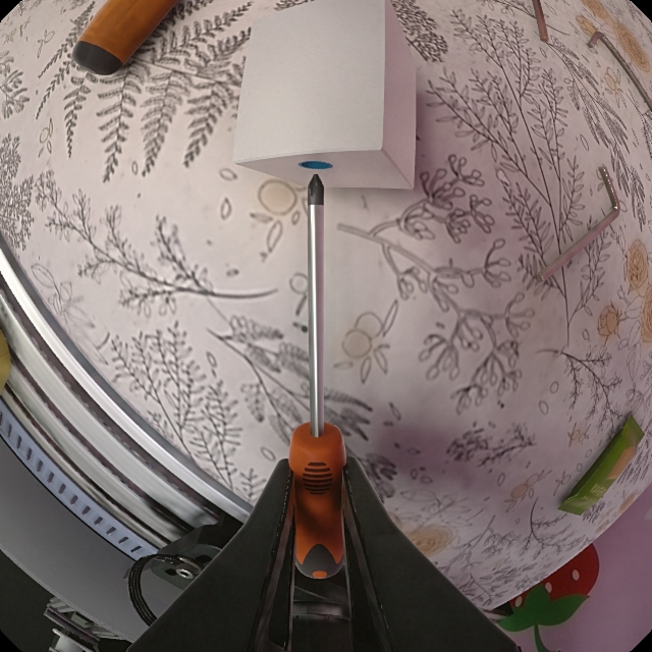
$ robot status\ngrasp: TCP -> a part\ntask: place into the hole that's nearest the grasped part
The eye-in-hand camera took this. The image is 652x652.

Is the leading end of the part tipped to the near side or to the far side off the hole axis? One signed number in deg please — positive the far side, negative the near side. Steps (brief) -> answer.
If it were straight, the part would be seen about 77° from end-on
It's seen about 79° from end-on
Its rear end leans 79 - 77 = 2° to the far side, so its leading end points to the near side
Answer: -2
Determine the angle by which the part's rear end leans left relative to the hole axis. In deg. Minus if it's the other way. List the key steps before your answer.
Leading end at (315, 174)
50 mm back along its center line: (315, 369)
If it were straight, that would be at (305, 371)
The difference has a component of 10.6 px right
At about 3.75 px/mm, that's 10.6 / 3.75 = 2.8 mm
Its rear end leans asin(2.8 / 50) = 3° that way, so its leading end points left
Answer: -3
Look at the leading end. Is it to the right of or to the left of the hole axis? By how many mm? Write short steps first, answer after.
Leading end at (315, 174), hole at (315, 165)
Gap along the axis ≈ 1.5 mm
Pushed straight in, it lands at (316, 168)
Its miss has a component of 0.9 px right
Scale that way ≈ 4.29 px/mm
Offset = 0.9 / 4.29 = 0.2 mm
Answer: 0.2 mm right
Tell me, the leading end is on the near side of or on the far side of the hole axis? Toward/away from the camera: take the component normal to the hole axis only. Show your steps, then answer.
Leading end at (315, 174), hole at (315, 165)
Gap along the axis ≈ 1.5 mm
Pushed straight in, it lands at (316, 168)
Its miss has a component of 3.3 px to the far side
Scale that way ≈ 0.99 px/mm
Offset = 3.3 / 0.99 = 3.3 mm
Answer: Far side
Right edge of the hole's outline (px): (329, 166)
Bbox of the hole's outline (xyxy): [301, 161, 329, 168]
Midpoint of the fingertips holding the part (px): (317, 472)
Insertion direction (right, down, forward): [0.06, -0.96, -0.27]
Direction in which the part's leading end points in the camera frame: [0.01, -0.95, -0.30]
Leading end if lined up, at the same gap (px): (315, 171)
